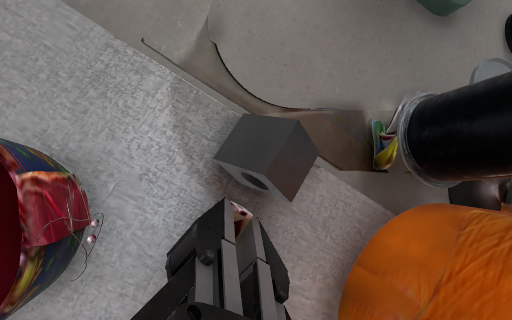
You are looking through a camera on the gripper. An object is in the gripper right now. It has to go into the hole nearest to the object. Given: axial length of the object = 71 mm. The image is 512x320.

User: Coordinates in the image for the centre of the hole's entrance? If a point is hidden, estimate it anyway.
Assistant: (254, 181)
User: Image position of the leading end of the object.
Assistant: (241, 207)
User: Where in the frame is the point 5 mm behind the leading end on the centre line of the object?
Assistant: (236, 214)
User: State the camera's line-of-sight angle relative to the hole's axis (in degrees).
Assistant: 77.7
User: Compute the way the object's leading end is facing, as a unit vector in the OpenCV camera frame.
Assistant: [0.53, -0.85, 0.08]
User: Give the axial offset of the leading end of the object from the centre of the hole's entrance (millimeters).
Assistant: 17
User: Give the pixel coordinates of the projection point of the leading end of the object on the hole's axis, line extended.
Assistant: (239, 205)
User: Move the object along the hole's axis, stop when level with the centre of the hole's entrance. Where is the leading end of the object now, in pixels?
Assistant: (255, 183)
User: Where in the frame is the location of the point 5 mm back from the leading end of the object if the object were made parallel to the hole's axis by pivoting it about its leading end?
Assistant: (236, 214)
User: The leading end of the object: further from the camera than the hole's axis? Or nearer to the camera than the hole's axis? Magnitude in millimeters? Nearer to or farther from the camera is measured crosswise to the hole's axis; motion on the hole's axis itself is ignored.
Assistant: Hard to tell from this view: probably between 4 mm nearer and 8 mm further. A closer look or another angle would help.
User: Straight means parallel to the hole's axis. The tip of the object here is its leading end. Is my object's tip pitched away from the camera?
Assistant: No.
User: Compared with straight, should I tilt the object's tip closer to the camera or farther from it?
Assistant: Farther from the camera.
